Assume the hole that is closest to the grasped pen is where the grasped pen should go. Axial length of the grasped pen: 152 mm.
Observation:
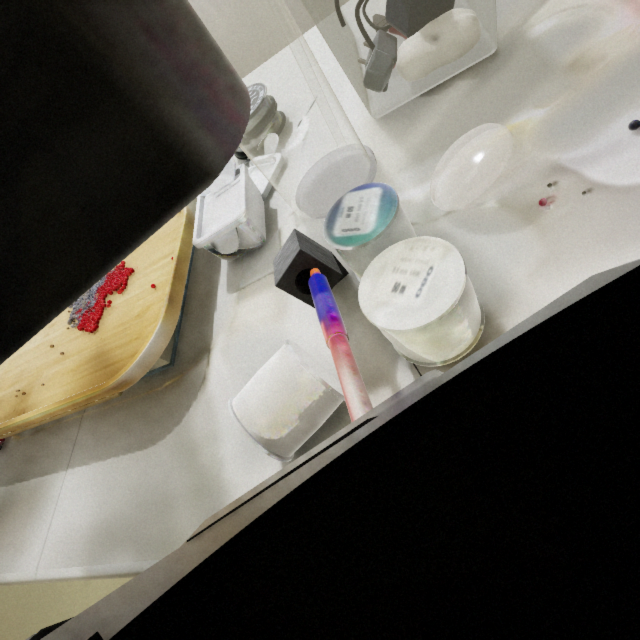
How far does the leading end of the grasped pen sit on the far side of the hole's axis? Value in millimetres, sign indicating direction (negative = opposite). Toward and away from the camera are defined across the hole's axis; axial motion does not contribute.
-6
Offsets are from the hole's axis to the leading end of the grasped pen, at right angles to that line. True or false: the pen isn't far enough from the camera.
True
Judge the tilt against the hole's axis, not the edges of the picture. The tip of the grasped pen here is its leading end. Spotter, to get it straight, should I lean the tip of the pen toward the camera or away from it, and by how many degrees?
Away from the camera, 5°
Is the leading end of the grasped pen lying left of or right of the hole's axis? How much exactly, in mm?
5 mm right
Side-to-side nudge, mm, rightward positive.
-5 mm
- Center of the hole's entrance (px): [309, 281]
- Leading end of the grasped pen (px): [314, 271]
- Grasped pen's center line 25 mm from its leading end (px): [322, 294]
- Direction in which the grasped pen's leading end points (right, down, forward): [-0.16, -0.55, 0.82]
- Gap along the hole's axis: 3 mm
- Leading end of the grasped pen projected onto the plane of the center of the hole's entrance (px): [314, 269]
